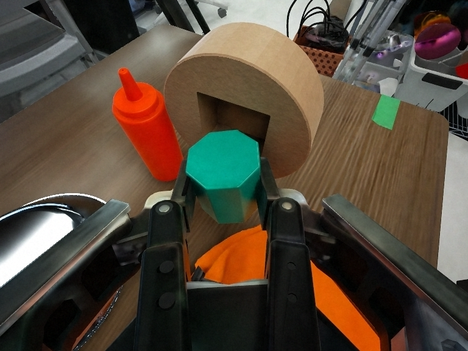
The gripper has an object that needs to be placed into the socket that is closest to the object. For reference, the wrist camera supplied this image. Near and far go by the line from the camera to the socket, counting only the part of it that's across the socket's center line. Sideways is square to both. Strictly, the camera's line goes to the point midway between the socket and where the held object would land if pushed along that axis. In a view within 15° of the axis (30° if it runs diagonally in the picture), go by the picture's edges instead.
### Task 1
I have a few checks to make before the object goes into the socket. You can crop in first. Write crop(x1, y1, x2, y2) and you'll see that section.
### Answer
crop(140, 50, 330, 240)
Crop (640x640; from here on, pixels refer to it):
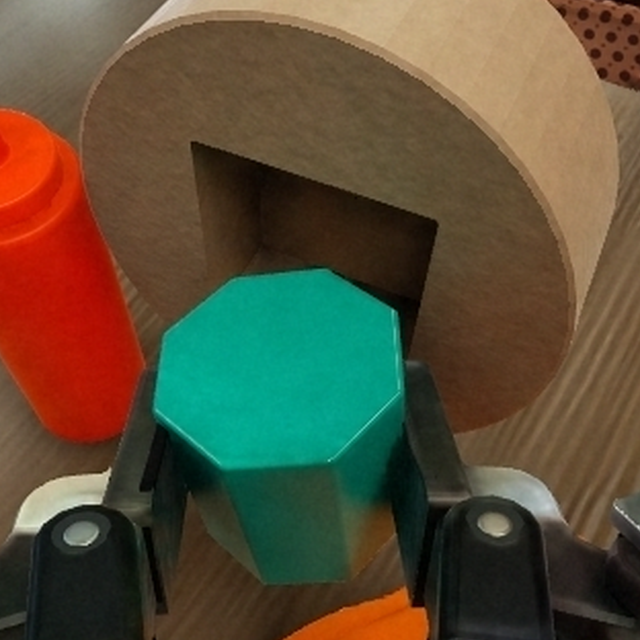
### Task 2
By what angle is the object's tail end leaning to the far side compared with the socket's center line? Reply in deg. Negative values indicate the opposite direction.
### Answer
-13
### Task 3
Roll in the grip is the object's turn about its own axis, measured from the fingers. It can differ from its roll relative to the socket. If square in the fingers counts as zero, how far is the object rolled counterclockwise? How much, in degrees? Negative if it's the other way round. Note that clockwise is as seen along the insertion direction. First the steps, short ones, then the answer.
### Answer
Across its leading end, its midline runs from [245, 355] to [343, 345]
Square in the fingers, that would run from [244, 351] to [343, 349]
So it's rolled about 7° counterclockwise
Answer: +7
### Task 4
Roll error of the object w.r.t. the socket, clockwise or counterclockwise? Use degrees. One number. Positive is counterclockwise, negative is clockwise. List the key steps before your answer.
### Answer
Across its leading end, its midline runs from [245, 355] to [343, 345]
Matched to the socket, that would run from [244, 350] to [342, 350]
So it's rolled about 8° counterclockwise
Answer: +8
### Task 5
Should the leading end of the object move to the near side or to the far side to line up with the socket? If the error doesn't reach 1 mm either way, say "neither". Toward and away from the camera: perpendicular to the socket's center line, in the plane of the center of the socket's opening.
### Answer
near side
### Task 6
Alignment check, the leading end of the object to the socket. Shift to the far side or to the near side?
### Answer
near side
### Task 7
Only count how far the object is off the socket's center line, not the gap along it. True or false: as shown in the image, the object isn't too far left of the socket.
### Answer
True
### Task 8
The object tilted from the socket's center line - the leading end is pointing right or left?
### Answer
left
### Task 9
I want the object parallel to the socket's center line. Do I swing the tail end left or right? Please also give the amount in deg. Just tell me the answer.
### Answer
left, 23°
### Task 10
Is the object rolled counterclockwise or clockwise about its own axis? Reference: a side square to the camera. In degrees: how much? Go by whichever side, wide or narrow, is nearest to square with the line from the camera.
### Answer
counterclockwise, 6°
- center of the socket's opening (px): [307, 278]
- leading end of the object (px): [293, 350]
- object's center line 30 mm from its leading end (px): [298, 490]
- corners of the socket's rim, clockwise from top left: [189, 139], [439, 221], [401, 388], [214, 318]
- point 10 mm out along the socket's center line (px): [283, 317]
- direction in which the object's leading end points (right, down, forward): [-0.04, -0.81, 0.58]
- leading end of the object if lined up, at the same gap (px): [288, 309]
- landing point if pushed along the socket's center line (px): [311, 320]
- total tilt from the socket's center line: 27°
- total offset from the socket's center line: 11.3 mm
